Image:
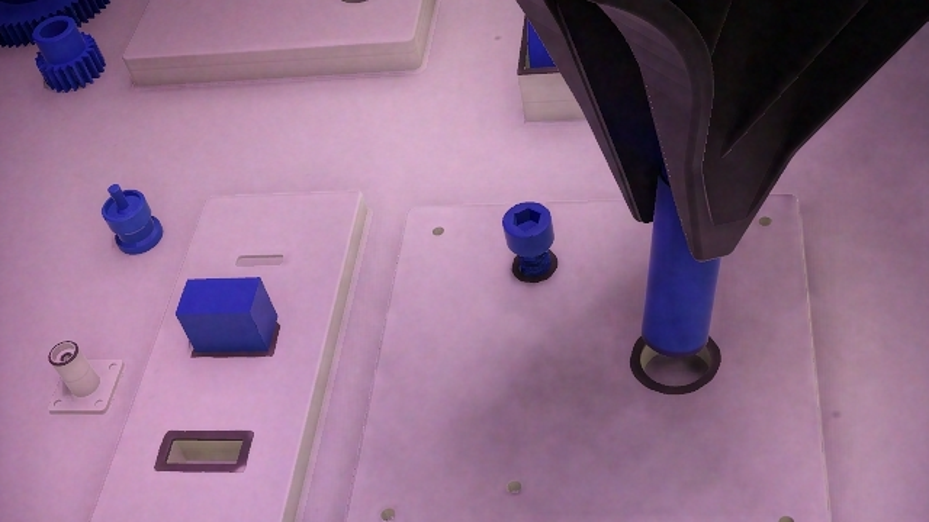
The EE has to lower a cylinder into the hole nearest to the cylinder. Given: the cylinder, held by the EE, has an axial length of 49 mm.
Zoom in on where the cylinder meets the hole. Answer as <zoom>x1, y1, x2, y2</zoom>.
<zoom>560, 190, 810, 440</zoom>
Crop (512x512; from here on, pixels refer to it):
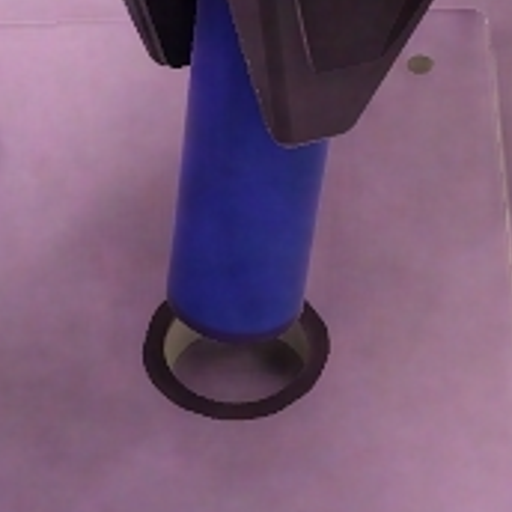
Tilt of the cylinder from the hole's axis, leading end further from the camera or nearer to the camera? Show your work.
Leading end at [234, 297]
20 mm back along its center line: [251, 171]
If it were straight, that would be at [227, 187]
The difference has a component of 17.0 px further from the camera
At about 6.8 px/mm, that's 17.0 / 6.8 = 2.5 mm
Its rear end leans asin(2.5 / 20) = 7° that way, so its leading end points nearer to the camera
Final answer: nearer
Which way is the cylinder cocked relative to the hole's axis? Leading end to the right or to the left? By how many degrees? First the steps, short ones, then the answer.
Leading end at [234, 297]
20 mm back along its center line: [251, 171]
If it were straight, that would be at [227, 187]
The difference has a component of 24.6 px to the right
At about 9.08 px/mm, that's 24.6 / 9.08 = 2.7 mm
Its rear end leans asin(2.7 / 20) = 8° that way, so its leading end points to the left
Final answer: 8 degrees left
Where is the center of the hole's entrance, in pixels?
[235, 344]
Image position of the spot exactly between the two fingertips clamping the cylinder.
[251, 100]
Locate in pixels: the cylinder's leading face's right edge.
[303, 300]
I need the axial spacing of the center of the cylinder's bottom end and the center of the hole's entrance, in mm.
9.5
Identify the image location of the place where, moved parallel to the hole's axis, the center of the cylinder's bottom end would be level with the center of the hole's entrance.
[236, 345]
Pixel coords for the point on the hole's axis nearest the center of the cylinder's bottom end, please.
[232, 296]
